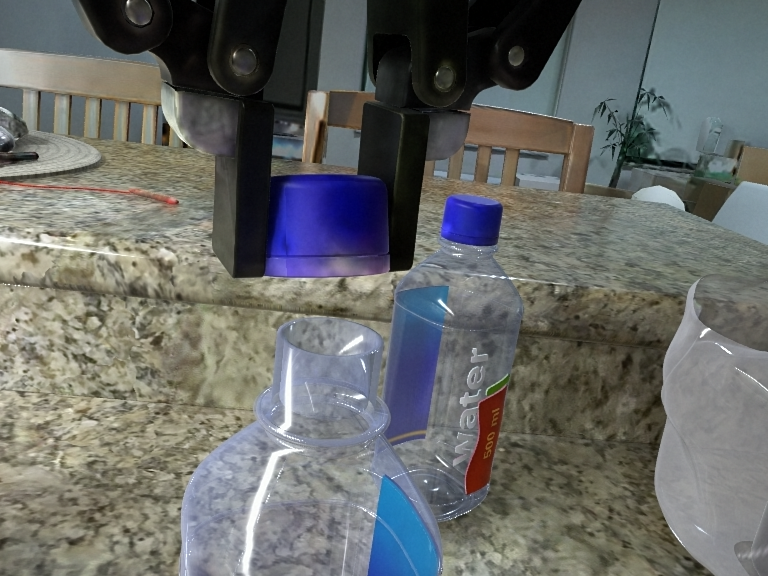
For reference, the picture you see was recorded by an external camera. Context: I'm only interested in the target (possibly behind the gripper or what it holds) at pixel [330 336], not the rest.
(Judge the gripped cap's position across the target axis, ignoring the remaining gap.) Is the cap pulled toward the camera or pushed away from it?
pushed
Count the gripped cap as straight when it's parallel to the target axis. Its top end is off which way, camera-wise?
Away from the camera.
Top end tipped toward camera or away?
away
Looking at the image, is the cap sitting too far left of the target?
Yes
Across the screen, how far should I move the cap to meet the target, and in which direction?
3.4 mm to the right
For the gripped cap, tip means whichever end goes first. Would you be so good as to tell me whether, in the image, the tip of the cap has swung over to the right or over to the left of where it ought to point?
It has swung 7° over to the right.
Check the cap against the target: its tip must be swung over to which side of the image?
Left
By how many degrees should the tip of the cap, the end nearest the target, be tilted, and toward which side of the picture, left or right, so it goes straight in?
7° to the left
